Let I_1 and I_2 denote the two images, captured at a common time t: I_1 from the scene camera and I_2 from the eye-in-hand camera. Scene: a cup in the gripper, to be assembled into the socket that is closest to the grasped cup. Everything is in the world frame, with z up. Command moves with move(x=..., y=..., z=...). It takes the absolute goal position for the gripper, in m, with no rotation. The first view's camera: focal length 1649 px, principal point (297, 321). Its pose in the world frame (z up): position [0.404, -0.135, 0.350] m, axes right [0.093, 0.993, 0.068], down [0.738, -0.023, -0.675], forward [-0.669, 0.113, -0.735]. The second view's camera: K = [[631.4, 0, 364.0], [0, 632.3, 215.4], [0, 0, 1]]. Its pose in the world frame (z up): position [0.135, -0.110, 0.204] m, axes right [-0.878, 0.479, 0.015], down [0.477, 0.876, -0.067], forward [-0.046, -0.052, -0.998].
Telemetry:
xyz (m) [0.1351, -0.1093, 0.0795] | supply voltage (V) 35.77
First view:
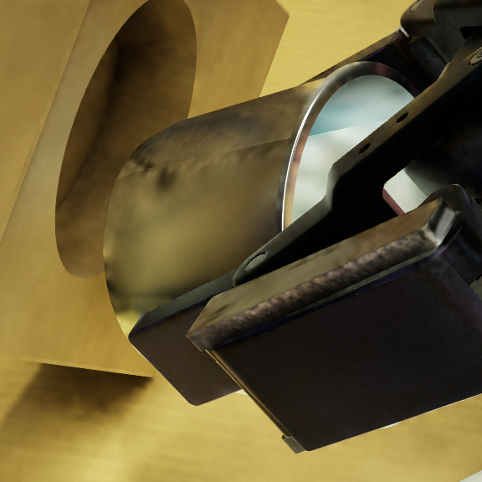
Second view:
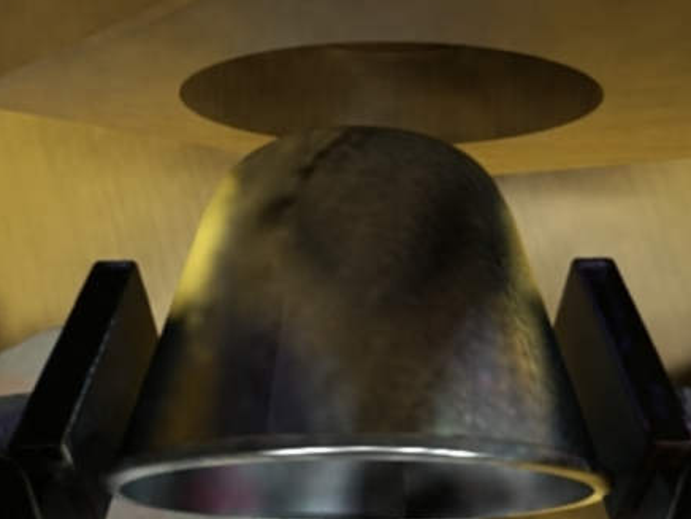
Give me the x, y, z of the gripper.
[0.1351, -0.1093, 0.0795]

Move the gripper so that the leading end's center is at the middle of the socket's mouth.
move(x=0.1241, y=-0.1195, z=0.1054)
